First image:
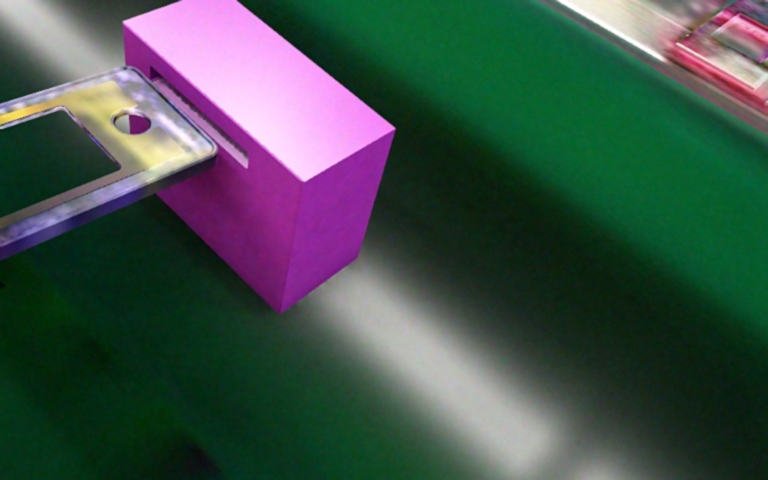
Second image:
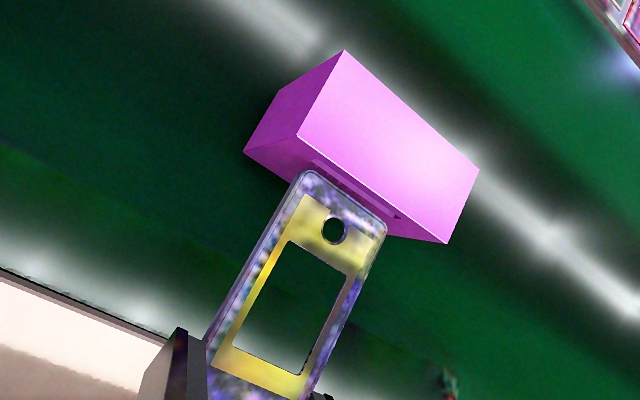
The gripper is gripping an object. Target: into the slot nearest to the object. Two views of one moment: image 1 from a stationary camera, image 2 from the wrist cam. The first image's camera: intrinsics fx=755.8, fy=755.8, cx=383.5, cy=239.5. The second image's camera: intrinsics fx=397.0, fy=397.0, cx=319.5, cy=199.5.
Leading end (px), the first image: (176,111)
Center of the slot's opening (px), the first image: (197,116)
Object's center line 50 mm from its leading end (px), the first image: (35,164)
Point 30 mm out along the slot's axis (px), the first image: (121,151)
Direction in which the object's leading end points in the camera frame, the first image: [0.68, -0.42, 0.60]
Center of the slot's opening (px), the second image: (357,190)
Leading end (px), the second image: (348,196)
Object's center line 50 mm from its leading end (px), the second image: (296,298)
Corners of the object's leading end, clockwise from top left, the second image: (303,167), (310,165), (389,224), (381,224)
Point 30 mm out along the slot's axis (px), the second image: (328,248)
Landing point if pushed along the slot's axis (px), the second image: (353,186)
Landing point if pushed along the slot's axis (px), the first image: (190,105)
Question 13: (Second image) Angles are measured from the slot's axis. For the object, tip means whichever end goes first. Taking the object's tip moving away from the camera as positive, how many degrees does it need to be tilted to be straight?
-4°
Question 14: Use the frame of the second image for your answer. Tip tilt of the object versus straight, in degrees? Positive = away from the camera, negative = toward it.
+4°
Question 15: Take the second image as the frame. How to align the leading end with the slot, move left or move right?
Right
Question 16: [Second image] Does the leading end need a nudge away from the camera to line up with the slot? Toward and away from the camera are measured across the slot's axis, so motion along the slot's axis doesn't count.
Yes
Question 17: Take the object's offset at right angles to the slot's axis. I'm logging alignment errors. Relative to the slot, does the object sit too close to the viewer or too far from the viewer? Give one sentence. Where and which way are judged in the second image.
It sits too close to the viewer.
